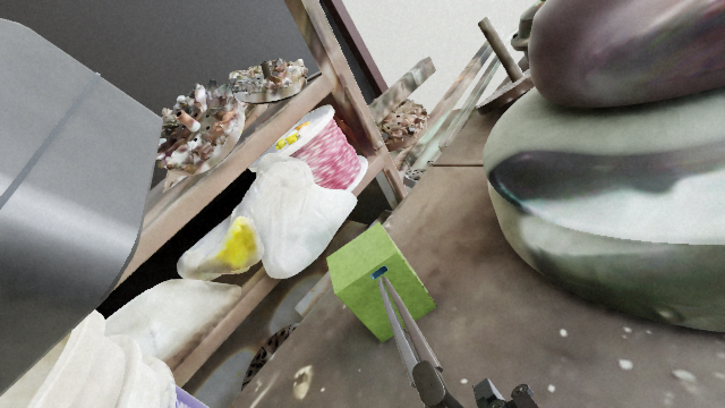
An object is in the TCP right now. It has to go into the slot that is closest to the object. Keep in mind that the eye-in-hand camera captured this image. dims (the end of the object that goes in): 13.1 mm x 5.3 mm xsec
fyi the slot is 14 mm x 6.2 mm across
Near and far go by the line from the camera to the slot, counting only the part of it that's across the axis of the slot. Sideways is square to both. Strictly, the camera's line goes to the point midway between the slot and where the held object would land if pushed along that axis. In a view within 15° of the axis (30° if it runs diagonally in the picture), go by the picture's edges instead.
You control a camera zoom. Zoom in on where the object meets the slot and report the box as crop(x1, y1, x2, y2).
crop(320, 210, 440, 330)
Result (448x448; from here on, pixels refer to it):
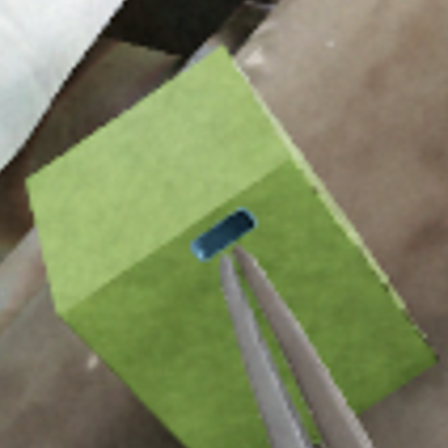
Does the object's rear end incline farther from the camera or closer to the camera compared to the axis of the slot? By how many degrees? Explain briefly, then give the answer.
Leading end at [230, 254]
30 mm back along its center line: [281, 362]
If it were straight, that would be at [277, 354]
The difference has a component of 9.2 px farther from the camera
At about 3.91 px/mm, that's 9.2 / 3.91 = 2.4 mm
Its rear end leans asin(2.4 / 30) = 5° that way, so its leading end points closer to the camera
=> Farther, 5°
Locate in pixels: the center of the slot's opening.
[223, 234]
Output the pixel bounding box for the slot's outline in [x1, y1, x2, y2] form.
[189, 207, 256, 261]
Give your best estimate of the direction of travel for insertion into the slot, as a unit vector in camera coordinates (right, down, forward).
[-0.23, -0.40, 0.89]
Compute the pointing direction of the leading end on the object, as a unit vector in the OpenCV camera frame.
[-0.26, -0.46, 0.85]
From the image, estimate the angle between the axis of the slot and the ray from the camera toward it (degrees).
40°
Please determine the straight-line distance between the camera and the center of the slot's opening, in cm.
25.3 cm
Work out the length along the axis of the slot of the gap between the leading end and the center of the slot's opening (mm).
9.2 mm
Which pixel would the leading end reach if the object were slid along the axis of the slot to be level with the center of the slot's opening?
[218, 228]
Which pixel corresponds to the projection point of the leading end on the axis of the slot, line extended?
[235, 261]
